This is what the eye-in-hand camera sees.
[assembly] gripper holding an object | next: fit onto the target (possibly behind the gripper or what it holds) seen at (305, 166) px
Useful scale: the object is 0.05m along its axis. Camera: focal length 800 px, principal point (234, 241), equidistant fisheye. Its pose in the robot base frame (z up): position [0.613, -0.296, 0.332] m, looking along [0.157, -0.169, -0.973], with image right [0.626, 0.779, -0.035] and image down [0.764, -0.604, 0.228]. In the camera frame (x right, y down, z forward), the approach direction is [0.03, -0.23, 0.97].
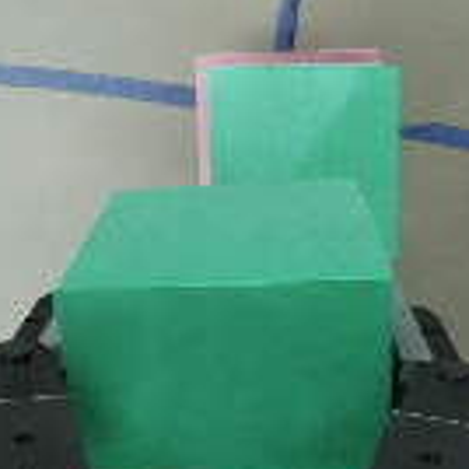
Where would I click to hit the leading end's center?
(239, 291)

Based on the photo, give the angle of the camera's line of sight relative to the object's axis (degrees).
24

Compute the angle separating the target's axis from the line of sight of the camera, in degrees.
8

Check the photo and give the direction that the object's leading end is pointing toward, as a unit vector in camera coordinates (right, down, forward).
[0.03, -0.35, 0.94]

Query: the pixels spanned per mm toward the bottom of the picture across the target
4.0

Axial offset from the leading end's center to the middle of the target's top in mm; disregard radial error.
Can't tell exactly from nearly end-on: roughly 25 to 46 mm. A look from the side would help.

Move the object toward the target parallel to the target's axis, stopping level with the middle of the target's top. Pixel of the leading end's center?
(243, 247)

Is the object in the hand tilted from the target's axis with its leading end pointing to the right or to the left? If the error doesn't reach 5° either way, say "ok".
ok

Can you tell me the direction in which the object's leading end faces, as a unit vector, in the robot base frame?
[-0.10, 0.08, -0.99]

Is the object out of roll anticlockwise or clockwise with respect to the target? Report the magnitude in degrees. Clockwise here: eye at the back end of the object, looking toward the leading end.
2° anticlockwise

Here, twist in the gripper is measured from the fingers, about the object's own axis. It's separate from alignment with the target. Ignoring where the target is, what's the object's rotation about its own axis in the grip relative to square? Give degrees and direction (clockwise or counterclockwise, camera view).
6° counterclockwise

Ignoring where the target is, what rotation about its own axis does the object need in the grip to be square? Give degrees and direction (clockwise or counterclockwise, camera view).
6° clockwise

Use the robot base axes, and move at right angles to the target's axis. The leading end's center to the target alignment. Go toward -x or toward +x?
-x

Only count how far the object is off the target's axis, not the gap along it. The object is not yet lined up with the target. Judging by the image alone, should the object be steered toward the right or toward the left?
Toward the right

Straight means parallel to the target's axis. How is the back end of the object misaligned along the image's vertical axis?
Tilted down

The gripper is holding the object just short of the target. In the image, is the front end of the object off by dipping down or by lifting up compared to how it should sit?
up

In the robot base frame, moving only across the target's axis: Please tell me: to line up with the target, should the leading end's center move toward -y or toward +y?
+y

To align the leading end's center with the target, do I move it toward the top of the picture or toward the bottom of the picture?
up

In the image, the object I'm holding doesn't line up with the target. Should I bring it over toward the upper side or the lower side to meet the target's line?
upper

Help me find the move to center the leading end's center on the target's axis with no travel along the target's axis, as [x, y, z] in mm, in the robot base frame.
[-6.8, 25.2, 0.0]

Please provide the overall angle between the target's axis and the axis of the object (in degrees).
7
